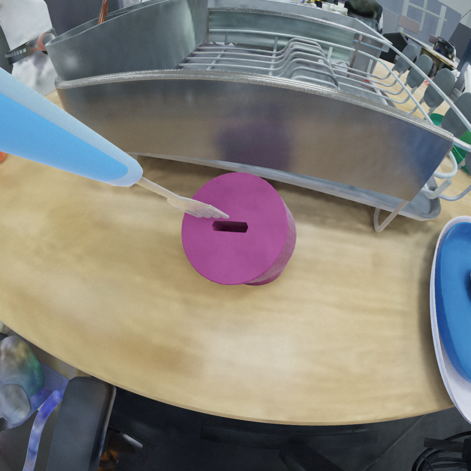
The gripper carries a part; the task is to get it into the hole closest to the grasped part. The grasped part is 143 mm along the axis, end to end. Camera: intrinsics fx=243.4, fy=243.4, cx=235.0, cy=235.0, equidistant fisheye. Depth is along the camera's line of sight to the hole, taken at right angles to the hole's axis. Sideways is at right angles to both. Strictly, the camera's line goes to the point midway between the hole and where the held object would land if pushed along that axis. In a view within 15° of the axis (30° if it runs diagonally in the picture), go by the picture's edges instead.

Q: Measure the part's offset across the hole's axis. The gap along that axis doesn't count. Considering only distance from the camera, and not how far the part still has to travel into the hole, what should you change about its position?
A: Move it farther from the camera

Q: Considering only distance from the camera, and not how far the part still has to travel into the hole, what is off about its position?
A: It is too close to the camera
